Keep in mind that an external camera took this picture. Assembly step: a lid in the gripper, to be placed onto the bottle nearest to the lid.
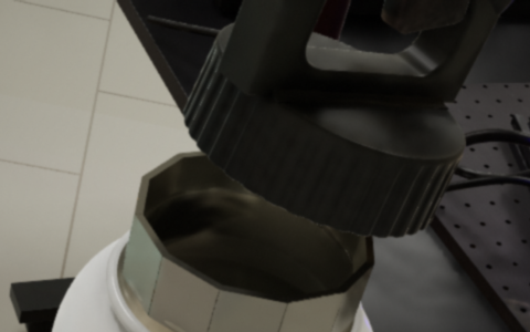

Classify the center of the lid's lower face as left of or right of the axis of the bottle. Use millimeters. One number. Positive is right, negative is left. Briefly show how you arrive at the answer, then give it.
Leading end at (310, 161), bottle at (258, 219)
Gap along the axis ≈ 13.3 mm
Pushed straight on, it lands at (297, 202)
Its miss has a component of 32.8 px right
Scale that way ≈ 3.89 px/mm
Offset = 32.8 / 3.89 = 8.4 mm
Answer: 8.4
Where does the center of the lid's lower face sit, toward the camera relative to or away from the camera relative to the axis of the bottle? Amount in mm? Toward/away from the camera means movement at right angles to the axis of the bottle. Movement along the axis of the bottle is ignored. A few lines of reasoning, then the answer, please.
Leading end at (310, 161), bottle at (258, 219)
Gap along the axis ≈ 13.3 mm
Pushed straight on, it lands at (297, 202)
Its miss has a component of 27.3 px away from the camera
Scale that way ≈ 2.21 px/mm
Offset = 27.3 / 2.21 = 12.4 mm
Answer: Away, 12.4 mm
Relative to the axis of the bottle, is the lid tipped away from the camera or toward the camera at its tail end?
Away
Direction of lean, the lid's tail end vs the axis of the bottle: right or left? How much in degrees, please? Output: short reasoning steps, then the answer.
Leading end at (310, 161)
30 mm back along its center line: (358, 58)
If it were straight, that would be at (342, 60)
The difference has a component of 15.8 px right
At about 4.11 px/mm, that's 15.8 / 4.11 = 3.8 mm
Its tail end leans asin(3.8 / 30) = 7° that way, so its leading end points left
Answer: Right, 7 degrees
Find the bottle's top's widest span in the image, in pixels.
246 px
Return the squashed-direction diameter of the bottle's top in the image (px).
142 px
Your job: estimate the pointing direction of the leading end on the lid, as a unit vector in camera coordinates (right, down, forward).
[-0.40, 0.82, 0.41]
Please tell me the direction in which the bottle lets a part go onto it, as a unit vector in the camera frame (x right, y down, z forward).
[-0.27, 0.78, 0.56]
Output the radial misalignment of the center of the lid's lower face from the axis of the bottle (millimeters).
15.0 mm
